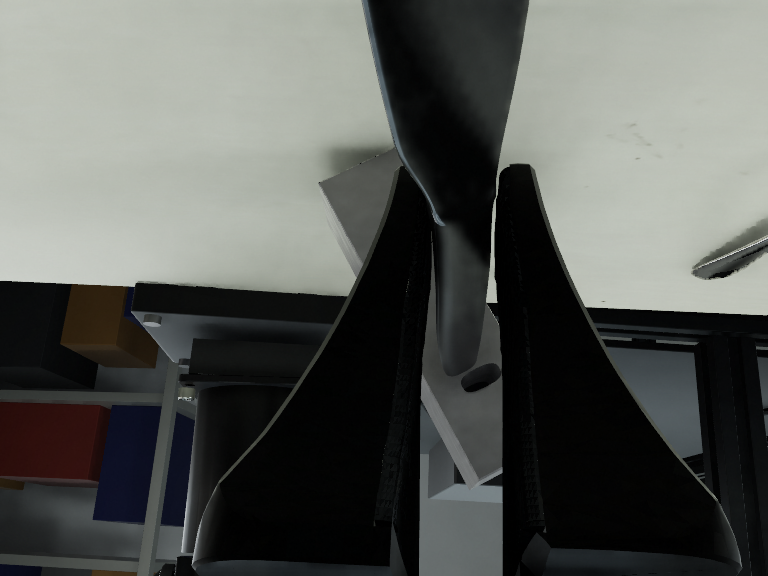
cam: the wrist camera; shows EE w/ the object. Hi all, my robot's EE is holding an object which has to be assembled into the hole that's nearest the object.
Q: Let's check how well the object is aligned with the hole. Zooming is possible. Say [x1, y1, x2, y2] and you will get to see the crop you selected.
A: [390, 270, 540, 420]
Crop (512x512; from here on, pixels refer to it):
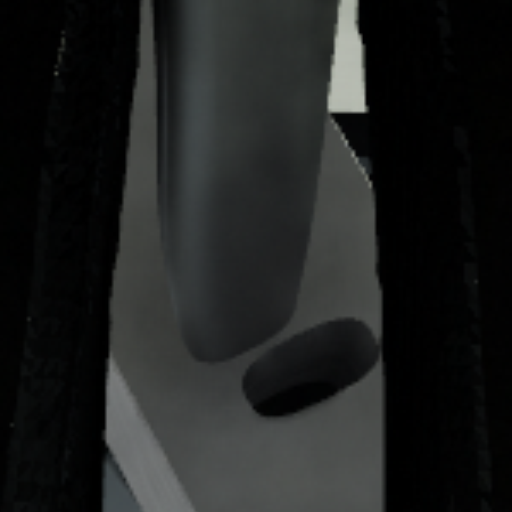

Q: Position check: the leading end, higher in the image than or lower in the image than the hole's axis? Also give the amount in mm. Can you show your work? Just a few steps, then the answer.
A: Leading end at [238, 327], hole at [310, 366]
Gap along the axis ≈ 4.9 mm
Pushed straight in, it lands at [234, 340]
Its miss has a component of 26.5 px up in the image
Scale that way ≈ 11.48 px/mm
Offset = 26.5 / 11.48 = 2.3 mm
So: 2.3 mm higher

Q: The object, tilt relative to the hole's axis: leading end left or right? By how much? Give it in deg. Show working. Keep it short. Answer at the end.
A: Leading end at [238, 327]
50 mm back along its center line: [239, 150]
If it were straight, that would be at [290, 149]
The difference has a component of 50.8 px left
At about 15.24 px/mm, that's 50.8 / 15.24 = 3.3 mm
Its tail end leans asin(3.3 / 50) = 4° that way, so its leading end points right
So: 4 degrees right
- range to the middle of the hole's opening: 22.5 cm
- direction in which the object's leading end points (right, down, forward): [0.09, 0.33, 0.94]
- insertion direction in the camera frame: [0.03, 0.33, 0.94]
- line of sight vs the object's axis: 13 degrees
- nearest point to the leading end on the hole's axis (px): [316, 354]
